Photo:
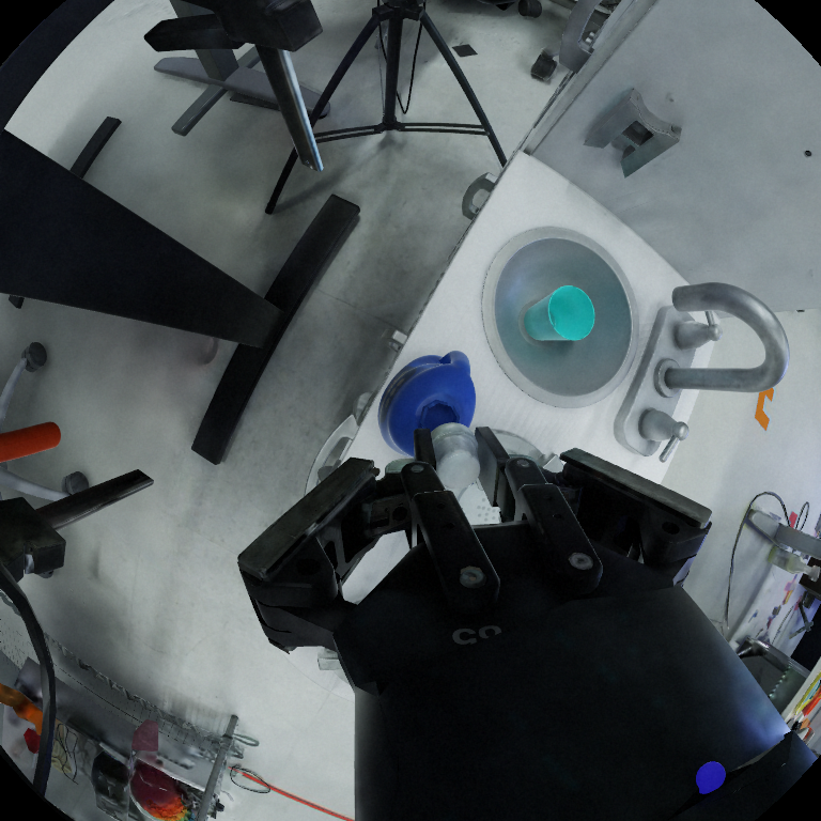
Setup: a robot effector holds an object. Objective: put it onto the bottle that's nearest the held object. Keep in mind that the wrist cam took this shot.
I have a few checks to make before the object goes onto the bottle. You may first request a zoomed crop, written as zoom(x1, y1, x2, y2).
zoom(360, 370, 520, 530)
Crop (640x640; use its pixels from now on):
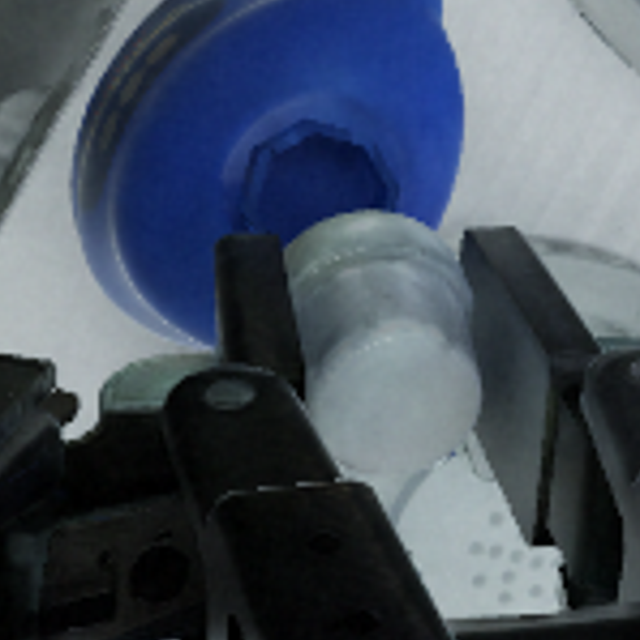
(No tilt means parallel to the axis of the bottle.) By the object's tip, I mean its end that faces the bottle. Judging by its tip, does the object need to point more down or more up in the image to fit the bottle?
down
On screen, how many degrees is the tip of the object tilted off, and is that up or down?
19°, up
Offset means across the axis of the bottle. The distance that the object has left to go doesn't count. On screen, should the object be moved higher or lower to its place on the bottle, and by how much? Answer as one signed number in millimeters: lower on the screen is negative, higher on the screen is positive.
+11.3 mm
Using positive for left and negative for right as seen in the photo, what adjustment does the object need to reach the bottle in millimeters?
+3.7 mm
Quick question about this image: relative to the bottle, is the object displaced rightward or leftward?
It's displaced rightward.
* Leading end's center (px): (362, 300)
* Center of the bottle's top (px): (322, 200)
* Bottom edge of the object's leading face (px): (355, 387)
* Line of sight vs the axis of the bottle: 12°
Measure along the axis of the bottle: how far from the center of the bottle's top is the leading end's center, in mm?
Hard to tell from nearly end-on: about 3 to 23 mm. A look from the side would help.
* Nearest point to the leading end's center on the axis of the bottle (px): (333, 207)
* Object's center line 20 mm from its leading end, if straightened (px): (401, 334)
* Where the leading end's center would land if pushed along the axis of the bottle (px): (351, 290)
